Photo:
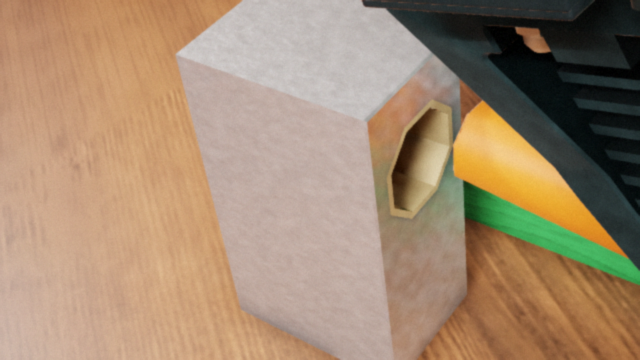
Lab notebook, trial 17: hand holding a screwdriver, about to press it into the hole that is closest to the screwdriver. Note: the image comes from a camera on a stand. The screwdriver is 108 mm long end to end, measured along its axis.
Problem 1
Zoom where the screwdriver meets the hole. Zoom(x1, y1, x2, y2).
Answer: zoom(280, 0, 590, 310)
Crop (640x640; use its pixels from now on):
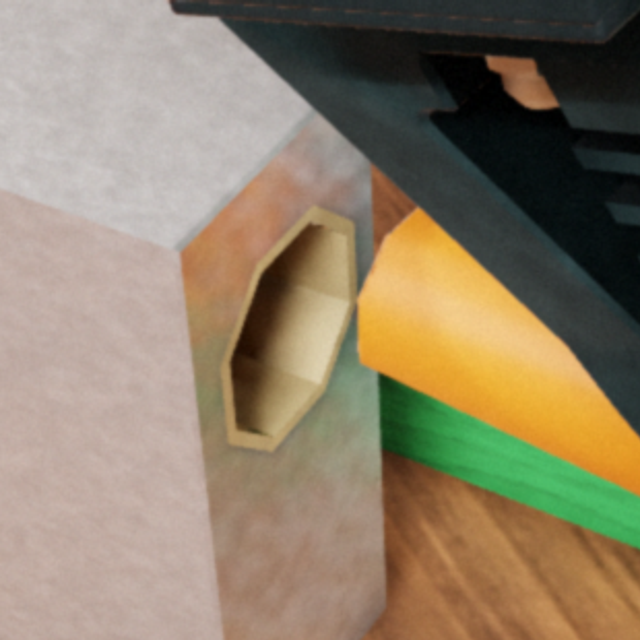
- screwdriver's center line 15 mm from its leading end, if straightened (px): (543,328)
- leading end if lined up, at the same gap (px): (358,355)

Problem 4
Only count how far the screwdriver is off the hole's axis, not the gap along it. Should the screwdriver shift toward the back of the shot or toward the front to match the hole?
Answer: Toward the front

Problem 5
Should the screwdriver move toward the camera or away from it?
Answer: toward
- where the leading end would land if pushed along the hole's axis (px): (339,258)

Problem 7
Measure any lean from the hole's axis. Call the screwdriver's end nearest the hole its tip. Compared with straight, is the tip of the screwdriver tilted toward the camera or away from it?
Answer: The tip is tilted 3.1° away from the camera.
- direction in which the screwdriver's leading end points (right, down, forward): [-0.75, -0.39, 0.54]
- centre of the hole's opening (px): (292,331)
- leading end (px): (405,281)
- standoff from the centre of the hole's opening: 7.6 mm

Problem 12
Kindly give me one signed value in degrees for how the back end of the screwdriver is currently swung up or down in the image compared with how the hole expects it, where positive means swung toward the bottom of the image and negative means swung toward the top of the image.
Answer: +4.8°

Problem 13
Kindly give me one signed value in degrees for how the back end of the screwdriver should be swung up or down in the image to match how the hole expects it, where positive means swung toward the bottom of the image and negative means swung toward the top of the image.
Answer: -4.8°
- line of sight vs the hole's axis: 64.9°
